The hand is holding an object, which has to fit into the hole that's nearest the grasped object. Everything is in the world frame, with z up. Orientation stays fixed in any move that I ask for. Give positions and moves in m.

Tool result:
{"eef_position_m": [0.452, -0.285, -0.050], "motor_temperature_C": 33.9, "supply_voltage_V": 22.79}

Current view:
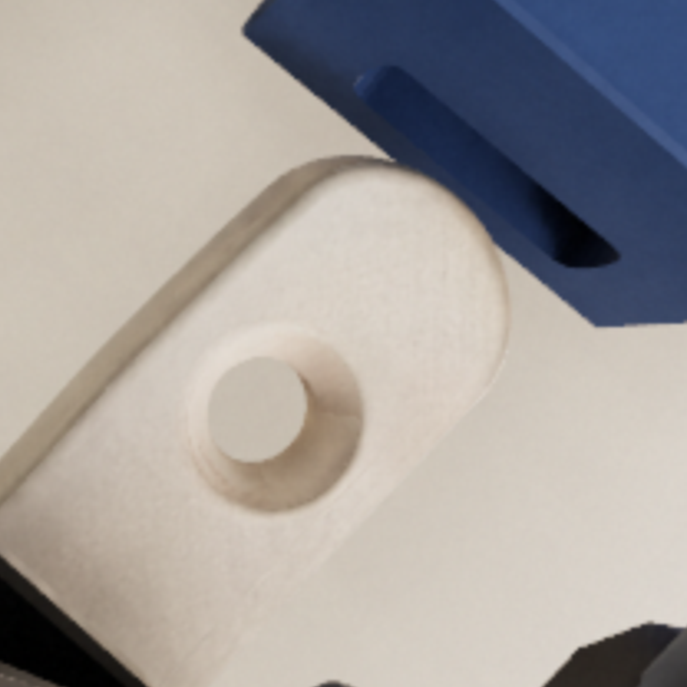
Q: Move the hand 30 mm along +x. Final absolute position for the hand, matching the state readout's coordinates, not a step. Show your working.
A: Now at [0.452, -0.285, -0.050]
Move by [0.030, 0.000, 0.000]
x: 0.452 + 0.030 = 0.482
y: -0.285 + 0.000 = -0.285
z: -0.050 + 0.000 = -0.050
Answer: [0.482, -0.285, -0.050]
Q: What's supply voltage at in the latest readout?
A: 22.79 V
